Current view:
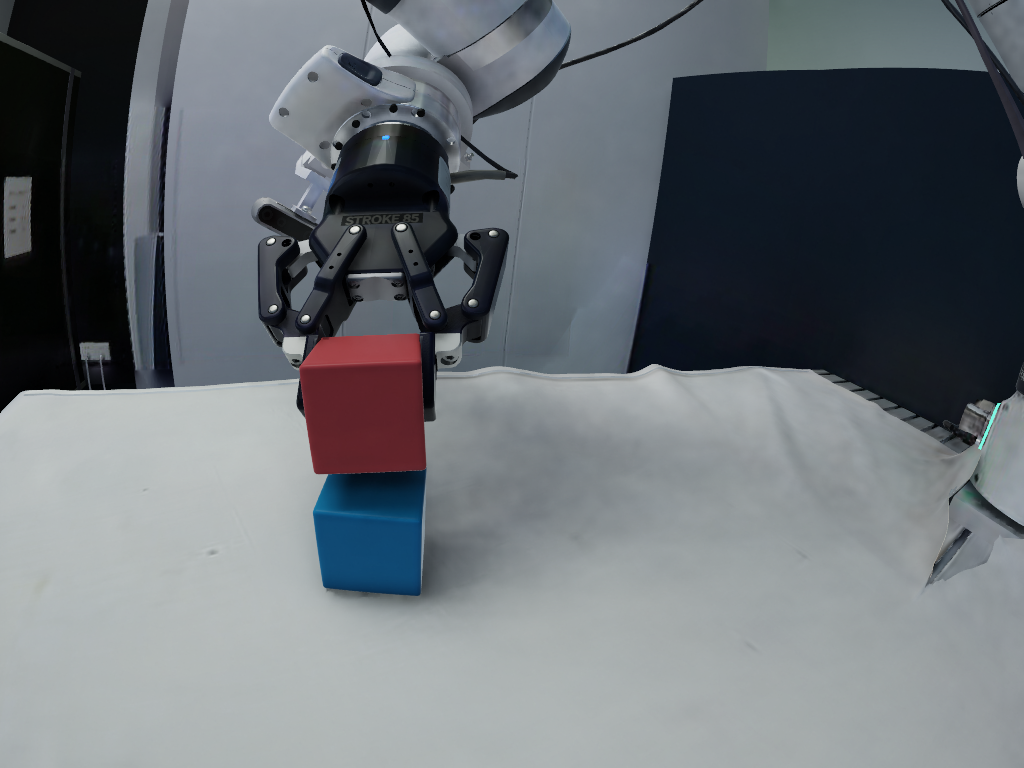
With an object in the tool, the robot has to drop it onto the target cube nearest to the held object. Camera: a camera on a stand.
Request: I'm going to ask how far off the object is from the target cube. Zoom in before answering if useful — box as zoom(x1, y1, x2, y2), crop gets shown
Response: zoom(250, 270, 520, 540)
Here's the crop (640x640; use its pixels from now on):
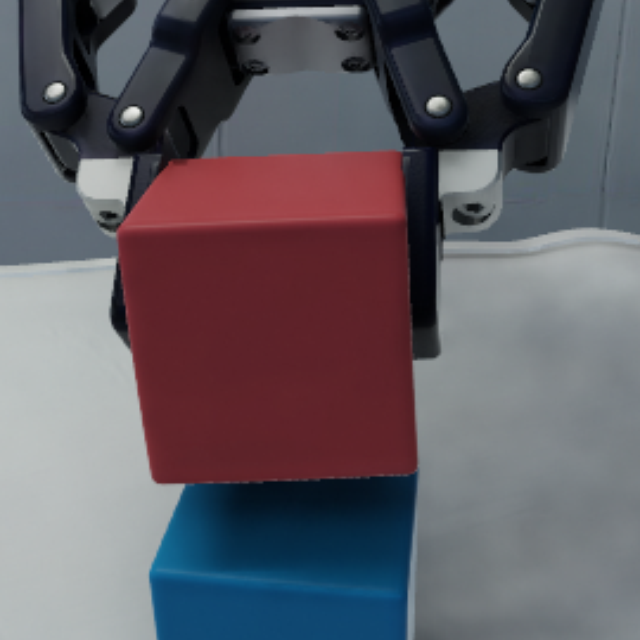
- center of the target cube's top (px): (293, 510)
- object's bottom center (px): (292, 423)
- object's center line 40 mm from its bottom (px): (275, 232)
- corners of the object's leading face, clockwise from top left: (190, 378), (411, 368), (419, 477), (151, 488)
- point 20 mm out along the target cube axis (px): (291, 425)
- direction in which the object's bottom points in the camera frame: [-0.02, 0.94, 0.33]
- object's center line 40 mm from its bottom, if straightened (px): (293, 235)
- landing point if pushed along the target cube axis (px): (293, 496)
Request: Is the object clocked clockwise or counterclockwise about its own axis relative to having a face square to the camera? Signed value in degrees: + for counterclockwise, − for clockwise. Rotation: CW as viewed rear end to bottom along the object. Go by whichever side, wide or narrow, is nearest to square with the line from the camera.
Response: -7
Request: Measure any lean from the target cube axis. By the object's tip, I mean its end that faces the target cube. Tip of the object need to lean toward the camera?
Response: No
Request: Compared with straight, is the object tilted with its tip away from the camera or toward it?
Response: It's tilted with its tip toward the camera.
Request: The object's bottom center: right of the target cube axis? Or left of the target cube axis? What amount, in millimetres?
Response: 0 mm
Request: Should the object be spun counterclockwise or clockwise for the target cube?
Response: Clockwise
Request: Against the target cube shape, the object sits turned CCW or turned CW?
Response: CCW
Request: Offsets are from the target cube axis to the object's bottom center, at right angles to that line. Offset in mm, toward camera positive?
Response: -5 mm
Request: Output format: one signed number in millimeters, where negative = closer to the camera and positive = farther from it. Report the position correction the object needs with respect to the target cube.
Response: -5
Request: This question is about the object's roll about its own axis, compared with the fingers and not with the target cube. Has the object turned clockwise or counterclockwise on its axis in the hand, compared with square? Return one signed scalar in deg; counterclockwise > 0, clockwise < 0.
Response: +5
